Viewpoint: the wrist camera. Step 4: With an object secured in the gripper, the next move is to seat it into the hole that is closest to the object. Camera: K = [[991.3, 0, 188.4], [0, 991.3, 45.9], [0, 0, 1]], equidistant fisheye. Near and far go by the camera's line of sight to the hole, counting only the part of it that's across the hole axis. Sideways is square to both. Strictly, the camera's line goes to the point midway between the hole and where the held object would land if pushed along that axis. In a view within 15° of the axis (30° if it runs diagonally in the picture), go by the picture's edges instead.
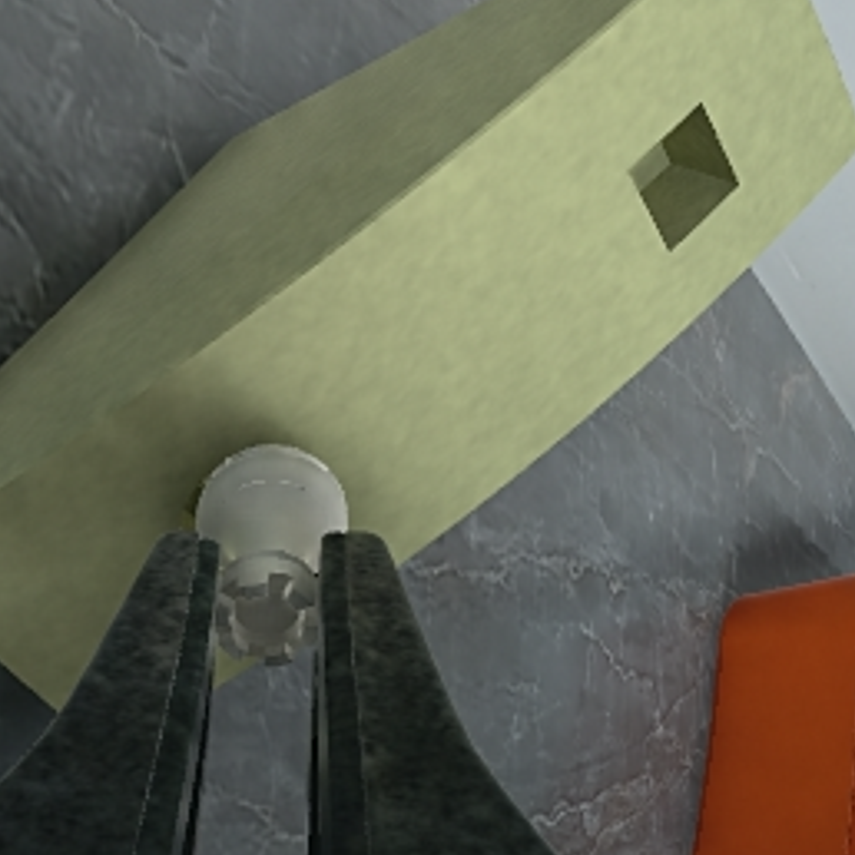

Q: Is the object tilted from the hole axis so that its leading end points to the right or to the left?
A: Right
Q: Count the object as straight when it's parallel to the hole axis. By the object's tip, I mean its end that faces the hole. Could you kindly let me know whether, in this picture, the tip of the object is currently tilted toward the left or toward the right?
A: The tip is tilted toward the right.
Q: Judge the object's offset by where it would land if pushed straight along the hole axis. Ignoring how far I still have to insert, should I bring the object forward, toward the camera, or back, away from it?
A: I should bring it back.
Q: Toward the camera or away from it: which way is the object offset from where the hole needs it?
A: Toward
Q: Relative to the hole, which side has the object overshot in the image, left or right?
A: Right
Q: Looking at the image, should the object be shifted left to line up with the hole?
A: Yes
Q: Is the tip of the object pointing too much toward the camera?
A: No
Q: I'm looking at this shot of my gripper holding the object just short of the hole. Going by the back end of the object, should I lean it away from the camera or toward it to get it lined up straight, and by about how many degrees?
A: Away from the camera, 11°
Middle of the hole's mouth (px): (263, 521)
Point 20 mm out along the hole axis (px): (306, 610)
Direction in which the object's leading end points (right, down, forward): [0.10, 0.01, 1.00]
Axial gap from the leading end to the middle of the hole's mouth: 2.5 mm
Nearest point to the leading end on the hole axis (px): (267, 531)
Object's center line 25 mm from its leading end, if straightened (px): (332, 623)
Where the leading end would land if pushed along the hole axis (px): (267, 496)
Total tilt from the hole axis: 16°
